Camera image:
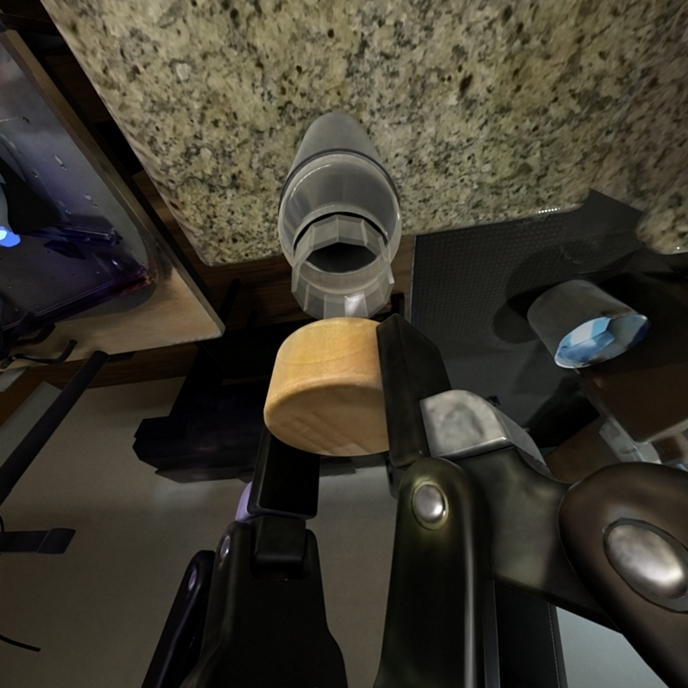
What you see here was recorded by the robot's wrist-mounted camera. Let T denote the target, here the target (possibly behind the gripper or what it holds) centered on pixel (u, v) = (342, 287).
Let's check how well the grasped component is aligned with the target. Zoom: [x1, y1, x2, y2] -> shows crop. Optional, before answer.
[180, 140, 510, 470]
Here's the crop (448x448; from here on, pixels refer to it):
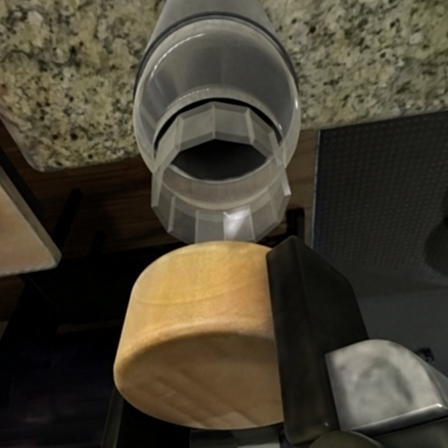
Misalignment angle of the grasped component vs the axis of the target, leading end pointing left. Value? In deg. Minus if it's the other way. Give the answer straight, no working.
-1
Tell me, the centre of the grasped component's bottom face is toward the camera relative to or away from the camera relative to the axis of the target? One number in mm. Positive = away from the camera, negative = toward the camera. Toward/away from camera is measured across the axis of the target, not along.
12
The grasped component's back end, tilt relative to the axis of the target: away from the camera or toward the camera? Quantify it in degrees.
Toward, 1 degree
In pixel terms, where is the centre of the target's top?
(220, 200)
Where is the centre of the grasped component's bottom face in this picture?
(224, 309)
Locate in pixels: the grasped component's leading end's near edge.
(221, 238)
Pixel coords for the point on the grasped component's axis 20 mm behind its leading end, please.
(225, 378)
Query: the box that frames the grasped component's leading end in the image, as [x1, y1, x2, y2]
[131, 238, 317, 357]
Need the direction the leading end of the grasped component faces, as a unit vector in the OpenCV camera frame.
[0.00, -0.72, 0.69]
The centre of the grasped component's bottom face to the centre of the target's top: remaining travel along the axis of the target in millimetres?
33 mm
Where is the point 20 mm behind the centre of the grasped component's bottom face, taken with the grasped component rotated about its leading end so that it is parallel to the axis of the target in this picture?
(227, 379)
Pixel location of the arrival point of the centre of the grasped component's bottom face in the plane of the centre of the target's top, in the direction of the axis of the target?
(221, 230)
